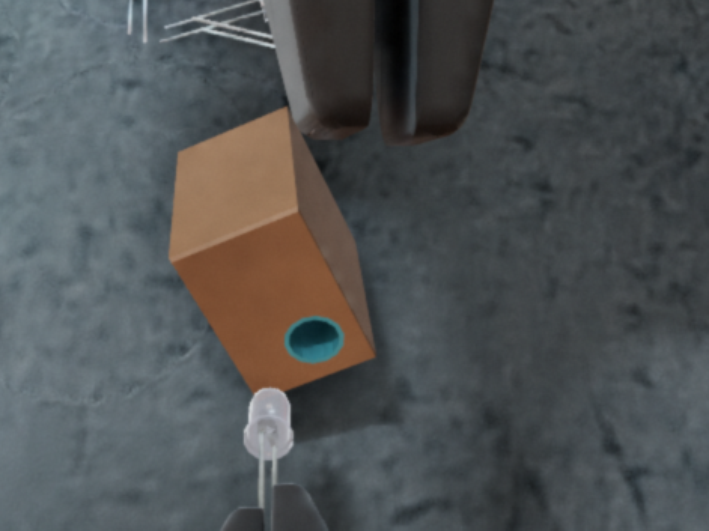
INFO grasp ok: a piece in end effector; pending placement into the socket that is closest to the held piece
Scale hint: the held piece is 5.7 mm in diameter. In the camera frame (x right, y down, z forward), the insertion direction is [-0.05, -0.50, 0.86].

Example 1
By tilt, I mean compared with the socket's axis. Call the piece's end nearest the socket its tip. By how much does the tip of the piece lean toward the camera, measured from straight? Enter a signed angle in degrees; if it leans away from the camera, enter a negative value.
-8°

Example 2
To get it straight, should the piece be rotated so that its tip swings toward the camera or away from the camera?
Toward the camera

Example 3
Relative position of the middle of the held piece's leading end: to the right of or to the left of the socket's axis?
left

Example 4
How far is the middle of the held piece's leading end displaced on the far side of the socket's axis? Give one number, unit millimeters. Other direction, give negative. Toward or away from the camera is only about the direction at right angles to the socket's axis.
+2.4

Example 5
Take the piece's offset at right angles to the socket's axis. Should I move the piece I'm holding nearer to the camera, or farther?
I should move it nearer.

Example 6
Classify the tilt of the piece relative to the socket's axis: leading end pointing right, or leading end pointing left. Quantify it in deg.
3° right

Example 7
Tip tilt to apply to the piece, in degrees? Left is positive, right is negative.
+3°
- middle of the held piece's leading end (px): (270, 396)
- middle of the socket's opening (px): (314, 340)
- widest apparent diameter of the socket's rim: 50 px
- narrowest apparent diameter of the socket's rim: 39 px
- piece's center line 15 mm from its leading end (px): (266, 476)
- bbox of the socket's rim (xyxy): [289, 320, 339, 359]
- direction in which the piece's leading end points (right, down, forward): [0.01, -0.38, 0.93]
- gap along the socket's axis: 7.1 mm
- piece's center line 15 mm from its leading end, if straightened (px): (274, 491)
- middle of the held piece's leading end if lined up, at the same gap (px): (318, 377)
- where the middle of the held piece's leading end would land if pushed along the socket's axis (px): (268, 358)
